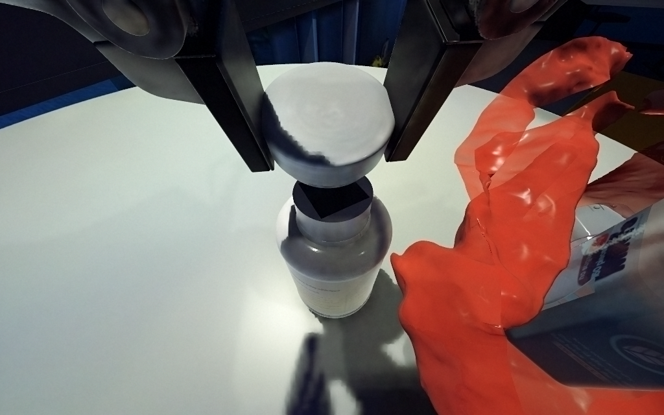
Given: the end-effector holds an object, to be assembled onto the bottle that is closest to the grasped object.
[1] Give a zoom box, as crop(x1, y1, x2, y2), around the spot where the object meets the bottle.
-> crop(260, 60, 480, 280)
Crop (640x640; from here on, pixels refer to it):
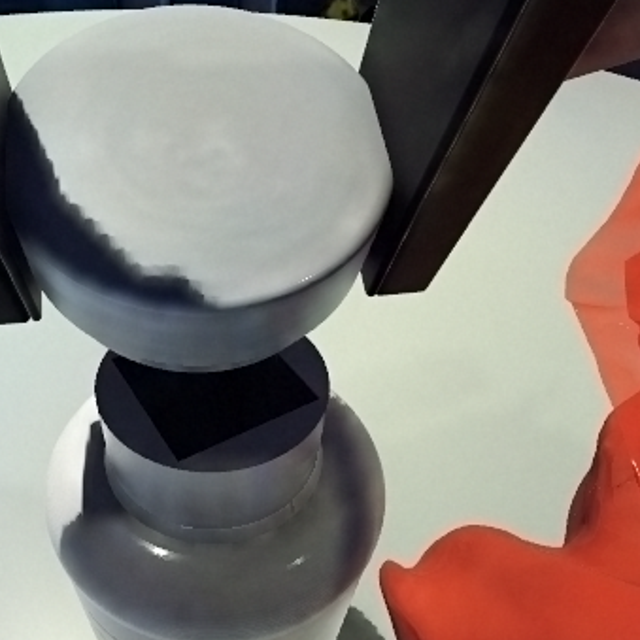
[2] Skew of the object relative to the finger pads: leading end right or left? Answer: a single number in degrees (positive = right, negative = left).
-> -1
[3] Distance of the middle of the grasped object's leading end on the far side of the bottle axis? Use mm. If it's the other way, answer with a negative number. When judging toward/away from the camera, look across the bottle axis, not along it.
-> 7.5
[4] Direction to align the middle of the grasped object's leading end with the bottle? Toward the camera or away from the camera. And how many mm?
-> 7.5 mm toward
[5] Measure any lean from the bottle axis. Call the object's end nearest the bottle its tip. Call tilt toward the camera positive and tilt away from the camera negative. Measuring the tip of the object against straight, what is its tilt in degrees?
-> -19°
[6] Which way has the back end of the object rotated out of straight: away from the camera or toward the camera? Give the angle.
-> Toward the camera, 19°
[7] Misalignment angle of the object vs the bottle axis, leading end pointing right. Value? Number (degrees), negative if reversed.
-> -2
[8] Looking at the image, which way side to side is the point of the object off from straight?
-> Left
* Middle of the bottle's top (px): (211, 377)
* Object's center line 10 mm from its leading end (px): (196, 179)
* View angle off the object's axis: 39°
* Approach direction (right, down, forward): [0.02, 0.64, 0.77]
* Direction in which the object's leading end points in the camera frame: [-0.03, 0.36, 0.93]
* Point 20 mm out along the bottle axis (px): (209, 249)
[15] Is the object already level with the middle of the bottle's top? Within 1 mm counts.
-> No
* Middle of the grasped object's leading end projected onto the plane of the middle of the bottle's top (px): (199, 340)
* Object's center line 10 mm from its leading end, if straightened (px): (192, 160)
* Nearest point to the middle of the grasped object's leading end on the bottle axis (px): (209, 277)
